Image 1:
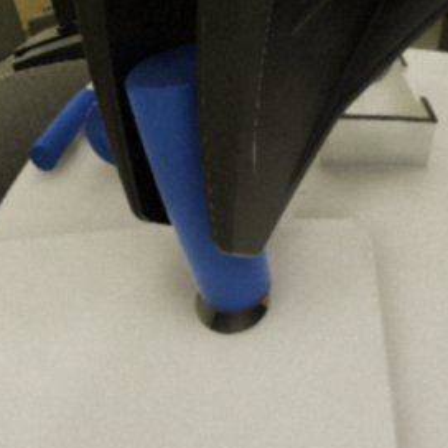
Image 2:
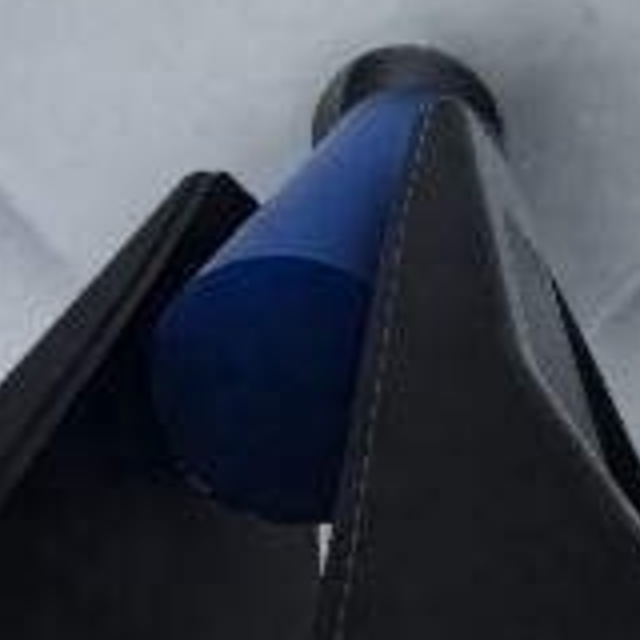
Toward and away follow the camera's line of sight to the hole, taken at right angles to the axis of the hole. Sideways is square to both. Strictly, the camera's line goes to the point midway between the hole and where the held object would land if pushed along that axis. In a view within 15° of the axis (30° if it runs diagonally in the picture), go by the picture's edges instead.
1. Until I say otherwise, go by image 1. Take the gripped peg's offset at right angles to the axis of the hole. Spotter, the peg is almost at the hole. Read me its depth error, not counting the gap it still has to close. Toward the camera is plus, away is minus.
-2.1 mm

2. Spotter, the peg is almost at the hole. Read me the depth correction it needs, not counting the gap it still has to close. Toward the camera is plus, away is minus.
+2.1 mm

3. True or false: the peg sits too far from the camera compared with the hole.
True

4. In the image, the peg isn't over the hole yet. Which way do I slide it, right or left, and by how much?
Left, 1.9 mm

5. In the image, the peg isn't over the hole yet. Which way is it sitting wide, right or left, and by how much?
Right, 1.9 mm
